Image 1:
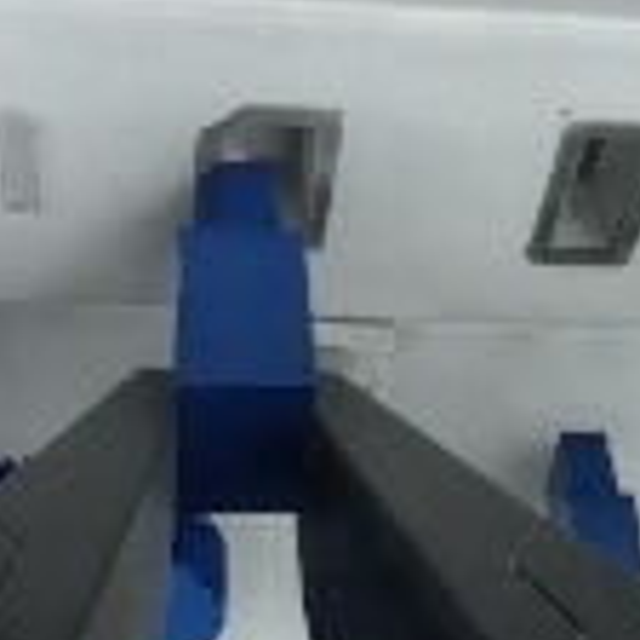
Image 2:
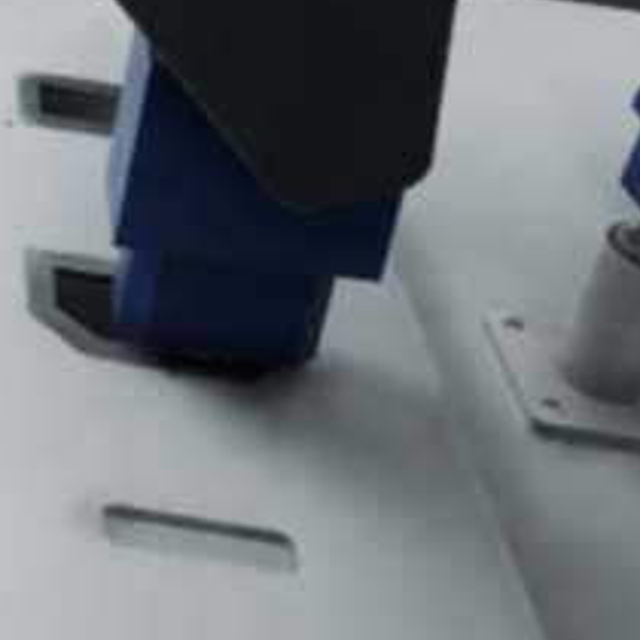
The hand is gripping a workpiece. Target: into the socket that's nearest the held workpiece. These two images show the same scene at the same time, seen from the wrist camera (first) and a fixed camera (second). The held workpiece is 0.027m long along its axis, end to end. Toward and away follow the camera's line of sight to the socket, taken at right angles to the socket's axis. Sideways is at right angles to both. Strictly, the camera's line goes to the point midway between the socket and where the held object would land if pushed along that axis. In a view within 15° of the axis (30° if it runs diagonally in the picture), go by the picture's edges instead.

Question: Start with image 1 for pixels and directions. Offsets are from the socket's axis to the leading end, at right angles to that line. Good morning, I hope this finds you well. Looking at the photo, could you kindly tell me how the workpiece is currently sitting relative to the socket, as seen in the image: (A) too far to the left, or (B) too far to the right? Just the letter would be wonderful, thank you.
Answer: A
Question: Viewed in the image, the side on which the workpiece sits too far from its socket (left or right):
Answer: Left
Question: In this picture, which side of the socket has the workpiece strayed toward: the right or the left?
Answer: It has strayed toward the left.
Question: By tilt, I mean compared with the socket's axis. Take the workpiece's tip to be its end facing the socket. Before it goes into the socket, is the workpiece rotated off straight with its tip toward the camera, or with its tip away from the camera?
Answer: It's rotated with its tip away from the camera.
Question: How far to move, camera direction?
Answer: 3.8 mm toward the camera.
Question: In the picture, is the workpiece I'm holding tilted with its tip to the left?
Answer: Yes
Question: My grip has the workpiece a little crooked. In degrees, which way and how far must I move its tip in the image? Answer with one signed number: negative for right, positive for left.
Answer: -3°
